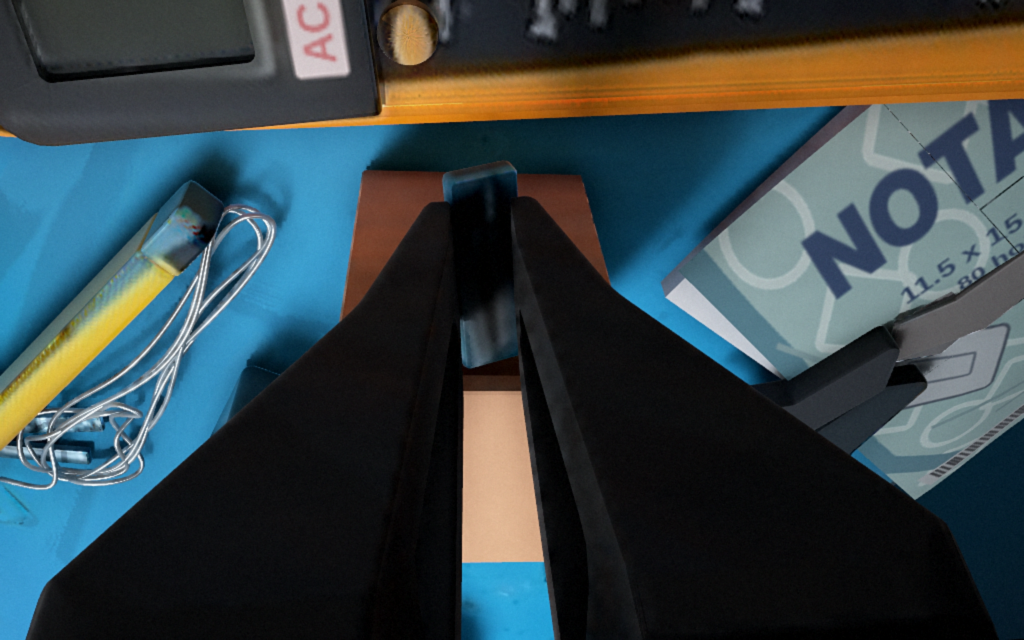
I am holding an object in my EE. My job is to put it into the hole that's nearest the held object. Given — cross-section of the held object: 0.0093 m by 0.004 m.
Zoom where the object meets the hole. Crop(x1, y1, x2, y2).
crop(250, 120, 630, 500)
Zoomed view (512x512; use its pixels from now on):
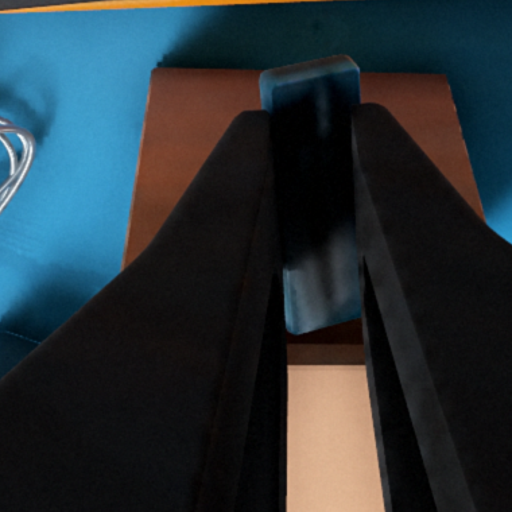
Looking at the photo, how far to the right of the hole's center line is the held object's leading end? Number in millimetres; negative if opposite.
0
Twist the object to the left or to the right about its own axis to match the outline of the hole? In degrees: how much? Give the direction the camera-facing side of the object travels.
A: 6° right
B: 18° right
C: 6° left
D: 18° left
D
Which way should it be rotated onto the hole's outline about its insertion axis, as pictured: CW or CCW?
CW
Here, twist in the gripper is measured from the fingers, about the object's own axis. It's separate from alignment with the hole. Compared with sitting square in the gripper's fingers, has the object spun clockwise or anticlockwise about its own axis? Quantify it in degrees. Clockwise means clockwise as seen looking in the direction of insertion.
19° anticlockwise
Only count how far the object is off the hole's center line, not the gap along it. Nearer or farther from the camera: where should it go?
farther
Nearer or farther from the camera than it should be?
nearer
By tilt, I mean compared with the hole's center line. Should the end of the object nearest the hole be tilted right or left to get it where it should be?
left
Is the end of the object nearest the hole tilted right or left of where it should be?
right
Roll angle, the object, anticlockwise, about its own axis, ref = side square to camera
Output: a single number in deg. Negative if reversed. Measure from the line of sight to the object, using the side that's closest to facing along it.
19
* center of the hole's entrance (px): (328, 322)
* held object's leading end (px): (325, 318)
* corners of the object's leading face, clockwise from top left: (277, 319), (359, 297), (373, 317), (290, 340)
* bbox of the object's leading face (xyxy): [277, 297, 373, 340]
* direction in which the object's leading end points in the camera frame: [0.04, 0.82, 0.57]
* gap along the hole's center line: 3 mm
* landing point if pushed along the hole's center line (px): (324, 340)
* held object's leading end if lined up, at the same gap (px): (329, 301)
